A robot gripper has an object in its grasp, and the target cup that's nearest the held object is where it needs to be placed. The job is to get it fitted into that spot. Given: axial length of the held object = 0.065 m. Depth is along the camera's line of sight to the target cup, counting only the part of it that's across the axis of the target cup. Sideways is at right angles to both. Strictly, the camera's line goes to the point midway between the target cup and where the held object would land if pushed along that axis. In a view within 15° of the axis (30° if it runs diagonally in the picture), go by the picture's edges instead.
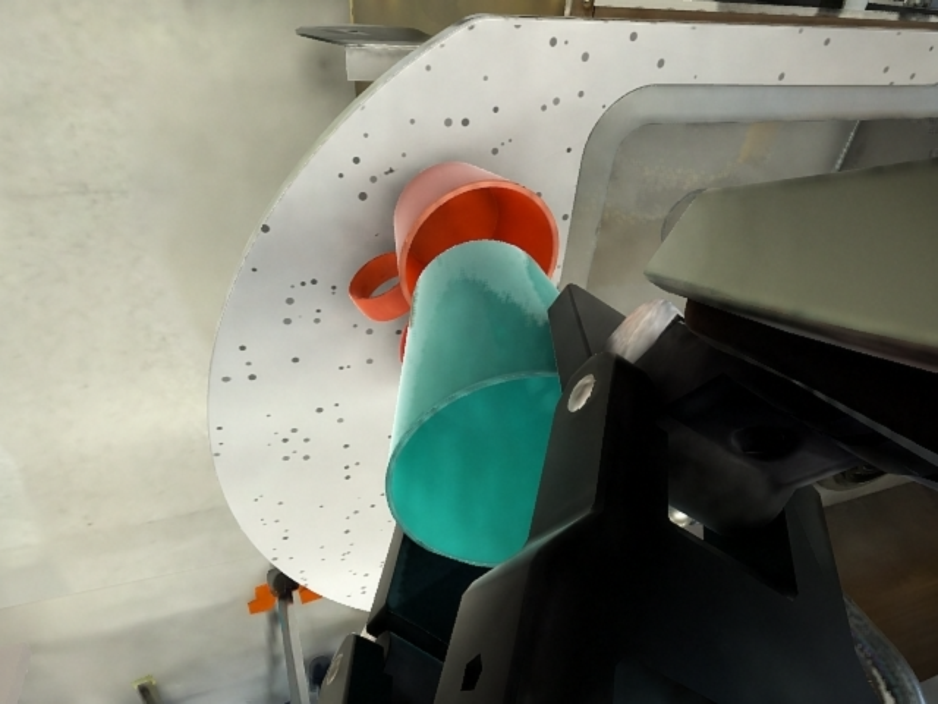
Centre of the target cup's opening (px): (482,264)

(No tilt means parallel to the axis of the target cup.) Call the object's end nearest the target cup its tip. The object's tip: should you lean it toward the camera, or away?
toward
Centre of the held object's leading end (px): (480,302)
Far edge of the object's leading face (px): (511,348)
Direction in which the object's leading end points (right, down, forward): [-0.11, -0.56, 0.82]
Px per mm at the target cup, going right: 2.9
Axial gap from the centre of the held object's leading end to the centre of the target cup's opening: 39.2 mm

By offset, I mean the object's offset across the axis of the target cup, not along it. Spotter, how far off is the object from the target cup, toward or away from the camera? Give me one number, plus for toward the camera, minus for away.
+16.9 mm

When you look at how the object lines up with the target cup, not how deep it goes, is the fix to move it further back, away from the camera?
Yes

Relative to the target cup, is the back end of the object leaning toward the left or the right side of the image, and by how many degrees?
Toward the left side, 9 degrees
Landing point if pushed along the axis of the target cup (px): (441,240)
